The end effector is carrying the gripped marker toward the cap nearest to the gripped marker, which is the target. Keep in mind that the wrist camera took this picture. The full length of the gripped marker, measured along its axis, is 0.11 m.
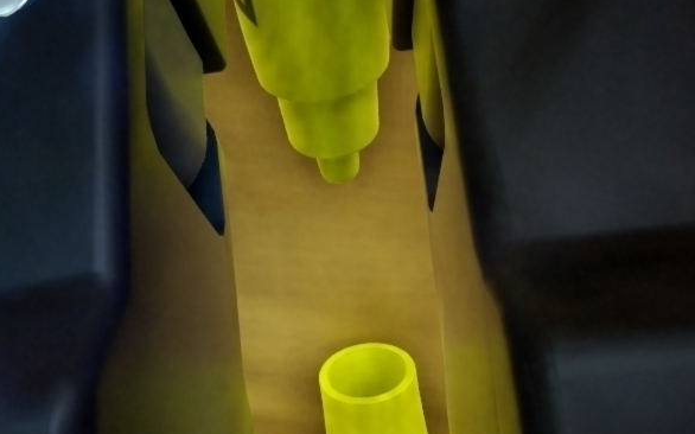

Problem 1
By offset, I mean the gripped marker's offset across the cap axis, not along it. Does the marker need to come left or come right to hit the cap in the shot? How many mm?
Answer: Left, 1 mm
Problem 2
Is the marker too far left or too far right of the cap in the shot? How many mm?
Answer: Right, 1 mm
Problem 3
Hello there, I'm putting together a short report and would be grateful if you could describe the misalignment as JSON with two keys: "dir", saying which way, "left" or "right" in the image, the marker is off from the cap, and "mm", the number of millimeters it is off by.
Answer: {"dir": "right", "mm": 1}
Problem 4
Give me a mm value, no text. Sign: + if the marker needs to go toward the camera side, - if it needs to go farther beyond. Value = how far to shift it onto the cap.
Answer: -2
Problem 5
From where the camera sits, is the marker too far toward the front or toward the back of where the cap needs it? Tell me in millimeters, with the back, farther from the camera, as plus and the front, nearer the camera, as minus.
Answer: -2 mm
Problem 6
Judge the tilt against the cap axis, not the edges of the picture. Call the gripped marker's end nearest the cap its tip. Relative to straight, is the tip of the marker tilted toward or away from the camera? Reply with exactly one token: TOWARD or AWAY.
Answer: AWAY
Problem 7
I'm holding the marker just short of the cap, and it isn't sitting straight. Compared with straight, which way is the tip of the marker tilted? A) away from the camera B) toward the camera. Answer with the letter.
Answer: A
